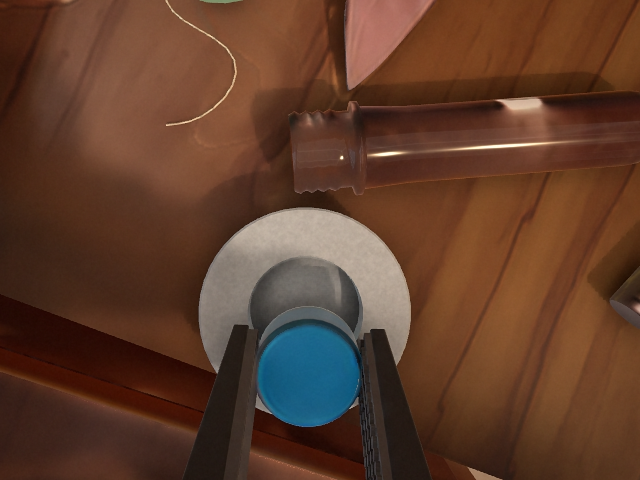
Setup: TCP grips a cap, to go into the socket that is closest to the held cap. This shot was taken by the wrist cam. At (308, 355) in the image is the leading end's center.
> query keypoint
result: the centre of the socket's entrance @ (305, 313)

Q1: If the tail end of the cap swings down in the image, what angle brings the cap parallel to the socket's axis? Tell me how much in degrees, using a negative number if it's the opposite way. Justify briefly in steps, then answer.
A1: Leading end at (308, 355)
20 mm back along its center line: (308, 374)
If it were straight, that would be at (309, 369)
The difference has a component of 4.8 px down in the image
At about 3.42 px/mm, that's 4.8 / 3.42 = 1.4 mm
Its tail end leans asin(1.4 / 20) = 4° that way, so its leading end points up in the image
Answer: -4

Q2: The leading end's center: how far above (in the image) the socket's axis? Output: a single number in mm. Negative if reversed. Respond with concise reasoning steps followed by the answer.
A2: Leading end at (308, 355), socket at (305, 313)
Gap along the axis ≈ 3.2 mm
Pushed straight in, it lands at (307, 353)
Its miss has a component of 39.1 px down in the image
Scale that way ≈ 3.05 px/mm
Offset = 39.1 / 3.05 = 12.8 mm
Answer: -12.8

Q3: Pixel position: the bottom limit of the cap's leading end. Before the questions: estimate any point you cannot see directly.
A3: (308, 403)

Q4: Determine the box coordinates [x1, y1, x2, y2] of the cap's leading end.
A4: [258, 305, 357, 403]

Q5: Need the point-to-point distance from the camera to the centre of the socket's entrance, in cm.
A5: 20.7 cm

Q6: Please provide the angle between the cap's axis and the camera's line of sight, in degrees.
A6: 16
